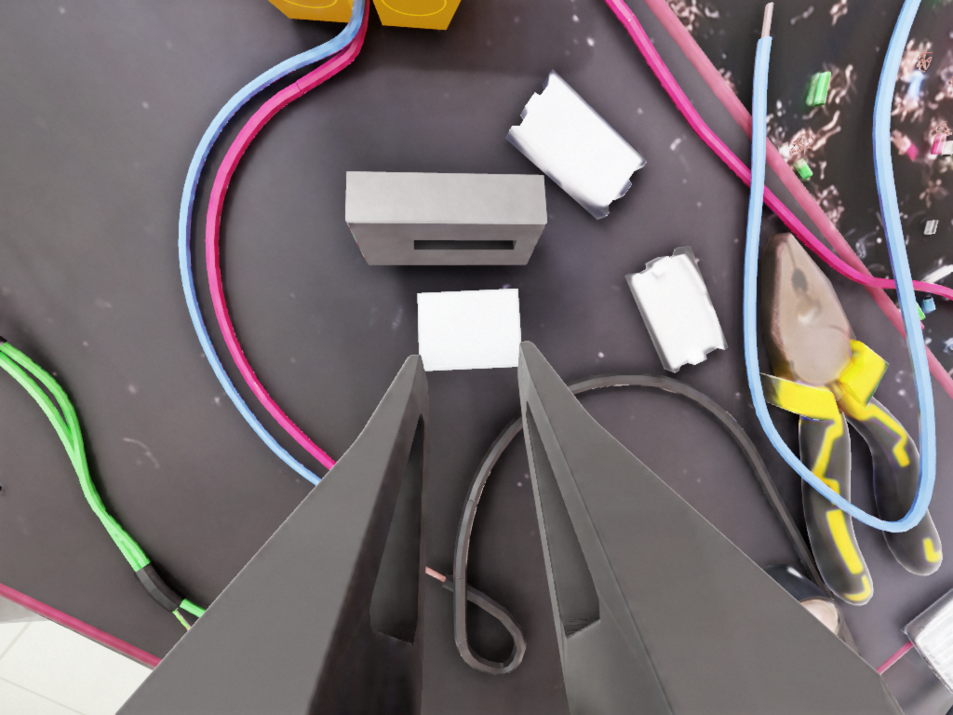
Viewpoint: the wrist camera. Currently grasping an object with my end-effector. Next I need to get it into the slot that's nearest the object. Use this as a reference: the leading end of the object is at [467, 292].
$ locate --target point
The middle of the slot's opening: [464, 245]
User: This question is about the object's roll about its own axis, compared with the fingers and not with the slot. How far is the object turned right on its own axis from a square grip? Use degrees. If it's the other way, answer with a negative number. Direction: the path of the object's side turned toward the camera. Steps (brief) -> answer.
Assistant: Across its leading end, its midline runs from [418, 294] to [517, 289]
Square in the fingers, that would run from [418, 294] to [517, 289]
So it's rolled about 0°
=> 0
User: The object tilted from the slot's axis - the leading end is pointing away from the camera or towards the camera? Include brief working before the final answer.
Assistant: If it were straight, the object would be seen about 70° from end-on
It's seen about 72° from end-on
Its back end leans 72 - 70 = 2° away from the camera, so its leading end points towards the camera
=> Towards
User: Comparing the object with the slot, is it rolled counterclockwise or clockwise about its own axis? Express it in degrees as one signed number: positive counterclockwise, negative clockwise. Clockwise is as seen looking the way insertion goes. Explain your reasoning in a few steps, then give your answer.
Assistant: Across its leading end, its midline runs from [418, 294] to [517, 289]
Matched to the slot, that would run from [417, 293] to [516, 291]
So it's rolled about 5° counterclockwise
=> 5
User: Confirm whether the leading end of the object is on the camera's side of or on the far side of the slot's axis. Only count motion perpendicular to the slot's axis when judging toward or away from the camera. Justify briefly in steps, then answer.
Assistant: Leading end at [467, 292], slot at [464, 245]
Gap along the axis ≈ 17.5 mm
Pushed straight in, it lands at [465, 233]
Its miss has a component of 11.3 px towards the camera
Scale that way ≈ 1.67 px/mm
Offset = 11.3 / 1.67 = 6.8 mm
=> Camera's side
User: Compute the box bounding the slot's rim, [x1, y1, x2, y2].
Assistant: [412, 240, 517, 249]
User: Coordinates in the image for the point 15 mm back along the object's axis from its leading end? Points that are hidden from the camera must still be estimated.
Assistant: [470, 345]
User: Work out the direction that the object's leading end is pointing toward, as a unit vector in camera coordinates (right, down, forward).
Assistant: [-0.05, -0.99, 0.14]
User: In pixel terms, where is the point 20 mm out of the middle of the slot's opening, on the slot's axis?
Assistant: [466, 308]
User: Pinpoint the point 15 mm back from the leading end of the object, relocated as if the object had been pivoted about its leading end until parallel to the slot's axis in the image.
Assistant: [469, 345]
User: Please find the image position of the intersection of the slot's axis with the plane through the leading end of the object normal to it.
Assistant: [466, 300]
